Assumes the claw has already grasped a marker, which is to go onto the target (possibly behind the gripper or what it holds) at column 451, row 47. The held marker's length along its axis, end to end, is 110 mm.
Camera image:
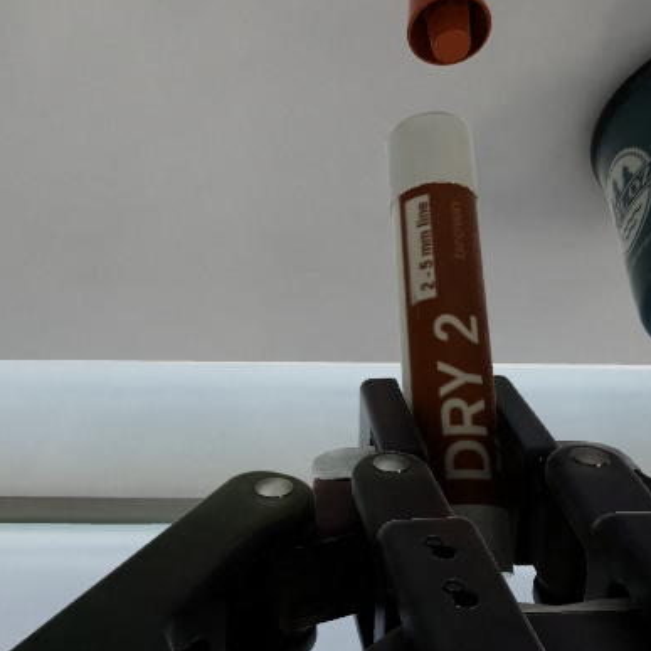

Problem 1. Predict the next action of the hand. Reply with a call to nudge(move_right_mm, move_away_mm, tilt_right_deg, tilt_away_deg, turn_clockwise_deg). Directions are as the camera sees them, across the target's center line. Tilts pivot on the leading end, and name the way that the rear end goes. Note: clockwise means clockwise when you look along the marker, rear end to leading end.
nudge(7.2, -0.2, 1, -10, 0)
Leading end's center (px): (427, 137)
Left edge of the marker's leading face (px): (385, 144)
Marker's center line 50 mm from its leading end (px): (447, 358)
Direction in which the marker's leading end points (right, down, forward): [-0.01, -0.94, 0.34]
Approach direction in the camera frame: [0.01, -0.87, 0.49]
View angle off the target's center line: 39°
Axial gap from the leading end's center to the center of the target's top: 25.9 mm
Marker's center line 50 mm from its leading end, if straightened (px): (449, 336)
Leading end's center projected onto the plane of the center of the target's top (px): (418, 54)
